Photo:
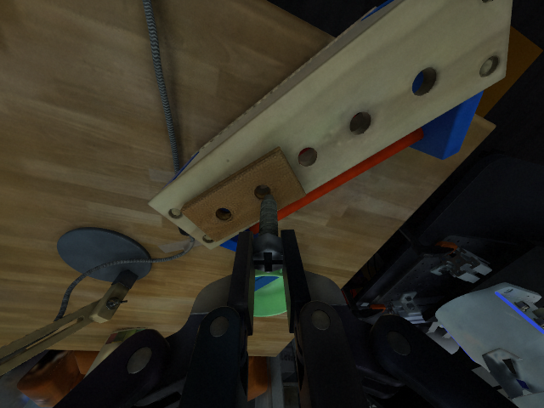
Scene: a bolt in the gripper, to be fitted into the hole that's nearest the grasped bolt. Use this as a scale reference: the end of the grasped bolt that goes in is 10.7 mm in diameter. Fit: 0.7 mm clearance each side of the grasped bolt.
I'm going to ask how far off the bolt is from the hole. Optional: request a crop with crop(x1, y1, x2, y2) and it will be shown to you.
crop(240, 150, 340, 250)
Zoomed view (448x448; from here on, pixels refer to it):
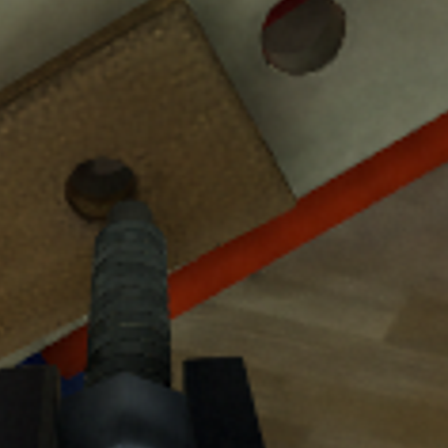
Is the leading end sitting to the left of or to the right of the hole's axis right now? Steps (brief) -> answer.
Leading end at (130, 216), hole at (102, 191)
Gap along the axis ≈ 7.9 mm
Pushed straight in, it lands at (127, 191)
Its miss has a component of 25.6 px right
Scale that way ≈ 6.02 px/mm
Offset = 25.6 / 6.02 = 4.3 mm
Answer: right
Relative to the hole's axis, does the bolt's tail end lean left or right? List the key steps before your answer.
Leading end at (130, 216)
30 mm back along its center line: (128, 357)
If it were straight, that would be at (143, 341)
The difference has a component of 16.2 px left
At about 7.86 px/mm, that's 16.2 / 7.86 = 2.1 mm
Its tail end leans asin(2.1 / 30) = 4° that way, so its leading end points right
Answer: left
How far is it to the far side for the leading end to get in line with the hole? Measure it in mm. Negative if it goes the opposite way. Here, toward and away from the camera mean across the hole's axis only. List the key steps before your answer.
Leading end at (130, 216), hole at (102, 191)
Gap along the axis ≈ 7.9 mm
Pushed straight in, it lands at (127, 191)
Its miss has a component of 2.1 px to the far side
Scale that way ≈ 5.22 px/mm
Offset = 2.1 / 5.22 = 0.4 mm
Answer: -0.4
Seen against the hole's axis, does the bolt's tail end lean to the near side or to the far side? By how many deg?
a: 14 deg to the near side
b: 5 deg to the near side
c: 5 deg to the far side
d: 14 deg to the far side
c
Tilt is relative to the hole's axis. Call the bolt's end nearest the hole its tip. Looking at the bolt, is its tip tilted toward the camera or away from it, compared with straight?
toward
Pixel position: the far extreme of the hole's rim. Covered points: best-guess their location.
(104, 223)
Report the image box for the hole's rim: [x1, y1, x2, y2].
[65, 159, 138, 222]
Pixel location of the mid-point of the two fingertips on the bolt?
(124, 428)
